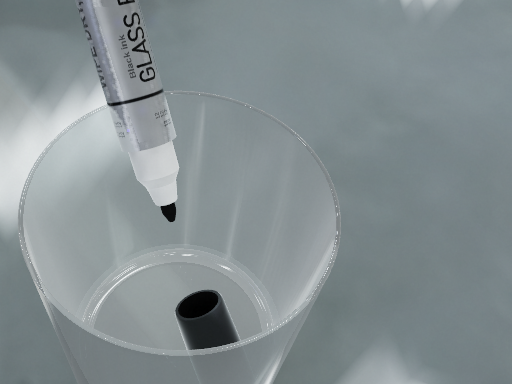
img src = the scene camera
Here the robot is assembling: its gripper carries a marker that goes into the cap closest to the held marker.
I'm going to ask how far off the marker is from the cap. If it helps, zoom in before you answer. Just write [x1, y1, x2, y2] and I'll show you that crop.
[50, 110, 290, 350]
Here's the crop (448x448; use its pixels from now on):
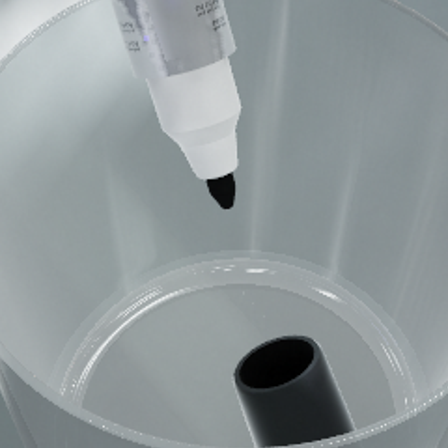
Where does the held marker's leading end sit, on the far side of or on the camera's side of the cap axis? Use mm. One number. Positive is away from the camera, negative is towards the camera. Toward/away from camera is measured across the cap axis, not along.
-2.9
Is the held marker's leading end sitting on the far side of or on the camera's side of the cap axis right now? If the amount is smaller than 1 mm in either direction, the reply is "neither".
Camera's side
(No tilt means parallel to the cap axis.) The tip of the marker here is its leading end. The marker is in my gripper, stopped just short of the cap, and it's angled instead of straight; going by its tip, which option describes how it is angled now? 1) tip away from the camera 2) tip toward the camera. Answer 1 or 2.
2
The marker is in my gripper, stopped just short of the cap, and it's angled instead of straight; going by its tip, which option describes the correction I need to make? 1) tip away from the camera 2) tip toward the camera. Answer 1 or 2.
1
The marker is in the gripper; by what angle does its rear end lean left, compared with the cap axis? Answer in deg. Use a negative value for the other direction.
-4
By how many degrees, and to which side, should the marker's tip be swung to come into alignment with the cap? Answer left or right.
4 degrees, right
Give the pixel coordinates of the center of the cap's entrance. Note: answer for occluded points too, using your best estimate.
[276, 362]
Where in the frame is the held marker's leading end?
[228, 208]
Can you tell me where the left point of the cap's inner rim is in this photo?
[239, 378]
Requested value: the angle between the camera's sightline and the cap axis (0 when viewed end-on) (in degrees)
57°
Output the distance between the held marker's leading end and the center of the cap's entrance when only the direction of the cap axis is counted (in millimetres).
31.5 mm
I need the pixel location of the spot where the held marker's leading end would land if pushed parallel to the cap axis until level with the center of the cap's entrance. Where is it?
[289, 367]
